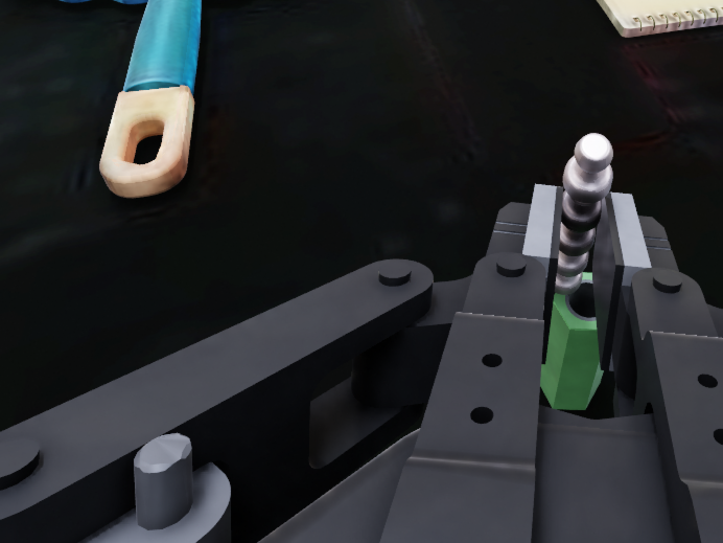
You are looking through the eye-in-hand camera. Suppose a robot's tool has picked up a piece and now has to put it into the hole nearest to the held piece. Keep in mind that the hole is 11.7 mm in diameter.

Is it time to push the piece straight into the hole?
Not yet. Swing the piece's rear end 15.2° further from the camera, pivoting on its leading end. Shift the piece 0.84 cm to the right and 0.33 cm nearer to the camera. Then guide it straight in.
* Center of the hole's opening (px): (588, 299)
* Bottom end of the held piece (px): (564, 277)
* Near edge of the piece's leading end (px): (560, 295)
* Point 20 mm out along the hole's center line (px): (597, 259)
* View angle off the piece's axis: 19.1°
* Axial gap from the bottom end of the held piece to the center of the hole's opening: 0.35 cm
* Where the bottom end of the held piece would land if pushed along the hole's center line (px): (562, 284)
